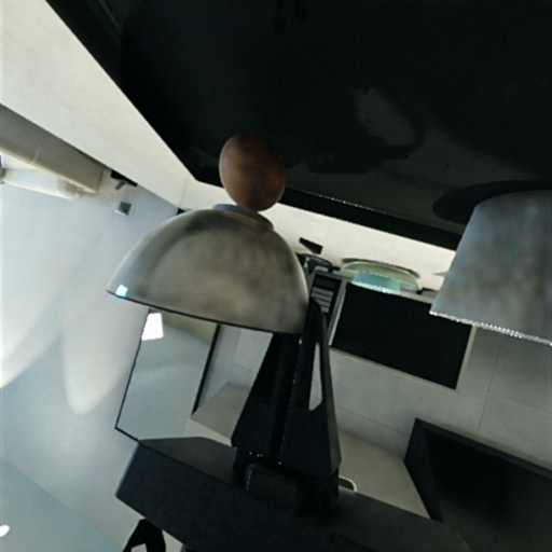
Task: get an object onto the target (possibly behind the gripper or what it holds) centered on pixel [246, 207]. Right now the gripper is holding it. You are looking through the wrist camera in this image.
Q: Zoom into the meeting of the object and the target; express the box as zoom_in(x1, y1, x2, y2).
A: zoom_in(180, 190, 320, 330)
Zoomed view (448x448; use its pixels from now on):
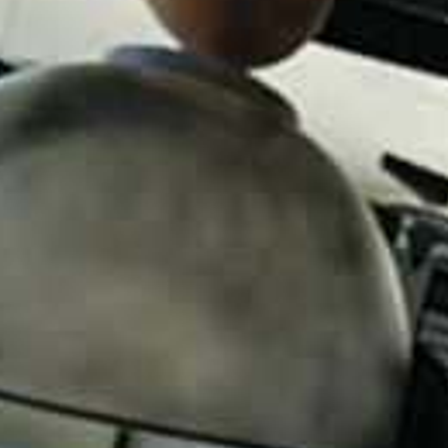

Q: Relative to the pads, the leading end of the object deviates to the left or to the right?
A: right

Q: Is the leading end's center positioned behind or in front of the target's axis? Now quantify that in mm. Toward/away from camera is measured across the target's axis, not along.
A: Hard to tell from this view: somewhere between 6.0 mm in front and 5.0 mm behind. I'd look again from closer, or from another side.

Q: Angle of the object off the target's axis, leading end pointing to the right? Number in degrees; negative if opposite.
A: 0

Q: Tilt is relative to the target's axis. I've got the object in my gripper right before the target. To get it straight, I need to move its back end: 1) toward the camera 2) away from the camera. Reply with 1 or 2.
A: 2
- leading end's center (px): (201, 101)
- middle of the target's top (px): (211, 56)
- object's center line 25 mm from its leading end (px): (171, 209)
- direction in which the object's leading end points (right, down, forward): [0.23, -0.96, 0.15]
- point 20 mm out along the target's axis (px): (186, 144)
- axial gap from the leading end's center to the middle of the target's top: 9.8 mm
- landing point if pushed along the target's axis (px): (214, 57)
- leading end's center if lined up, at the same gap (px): (199, 100)
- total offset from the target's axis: 0.7 mm
